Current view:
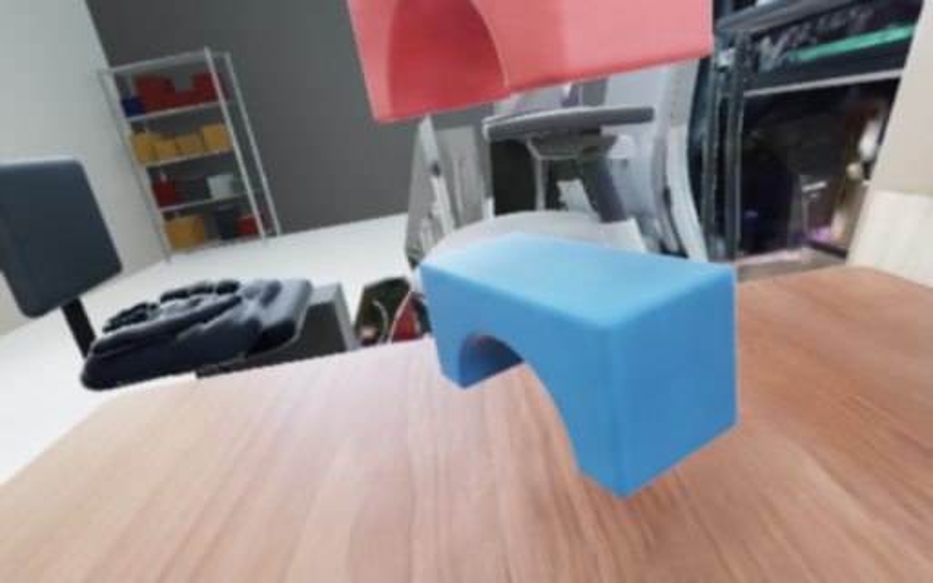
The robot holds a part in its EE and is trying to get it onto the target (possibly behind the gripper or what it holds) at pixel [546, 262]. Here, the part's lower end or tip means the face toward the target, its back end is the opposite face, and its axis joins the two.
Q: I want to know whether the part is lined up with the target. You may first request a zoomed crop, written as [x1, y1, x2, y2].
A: [320, 0, 870, 550]
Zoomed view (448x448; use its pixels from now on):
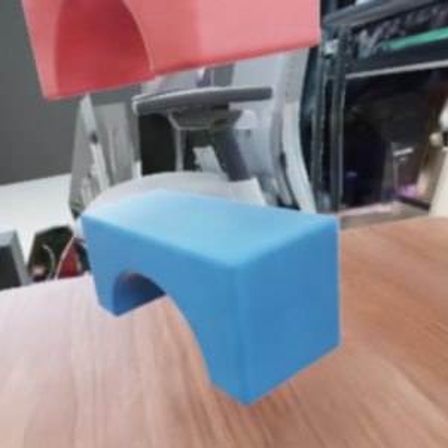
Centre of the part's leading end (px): [155, 78]
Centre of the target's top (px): [184, 214]
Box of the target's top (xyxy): [76, 187, 342, 264]
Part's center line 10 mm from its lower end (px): [148, 29]
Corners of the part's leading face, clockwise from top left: [43, 101], [196, 68], [324, 44], [135, 83]
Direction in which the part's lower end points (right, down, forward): [0.18, 0.93, 0.32]
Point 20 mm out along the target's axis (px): [172, 128]
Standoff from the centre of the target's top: 0.031 m
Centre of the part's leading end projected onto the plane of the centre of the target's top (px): [175, 213]
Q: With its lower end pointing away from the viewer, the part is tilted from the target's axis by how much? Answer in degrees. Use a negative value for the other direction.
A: 1
